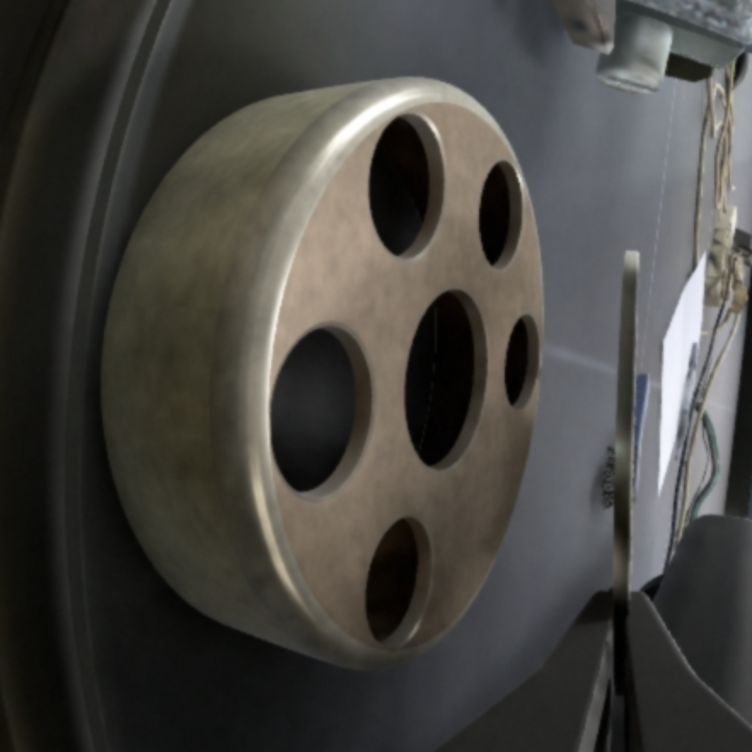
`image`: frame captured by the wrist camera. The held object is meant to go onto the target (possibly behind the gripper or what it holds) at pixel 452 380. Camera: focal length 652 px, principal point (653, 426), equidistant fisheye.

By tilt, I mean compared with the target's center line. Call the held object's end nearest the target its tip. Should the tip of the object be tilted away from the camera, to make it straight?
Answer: Yes
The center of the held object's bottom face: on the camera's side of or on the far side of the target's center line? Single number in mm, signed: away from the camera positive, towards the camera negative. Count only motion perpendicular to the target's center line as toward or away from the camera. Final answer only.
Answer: 30.2
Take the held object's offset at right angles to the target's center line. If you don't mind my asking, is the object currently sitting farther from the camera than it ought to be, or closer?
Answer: farther
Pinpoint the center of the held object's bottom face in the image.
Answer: (621, 473)
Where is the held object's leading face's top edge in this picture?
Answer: (627, 259)
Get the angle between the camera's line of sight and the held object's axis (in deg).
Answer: 88.9
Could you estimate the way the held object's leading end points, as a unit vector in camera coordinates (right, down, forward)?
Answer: [-1.00, -0.02, -0.03]
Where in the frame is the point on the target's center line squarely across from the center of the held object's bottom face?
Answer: (596, 395)
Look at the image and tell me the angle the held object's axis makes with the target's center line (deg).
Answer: 11.4
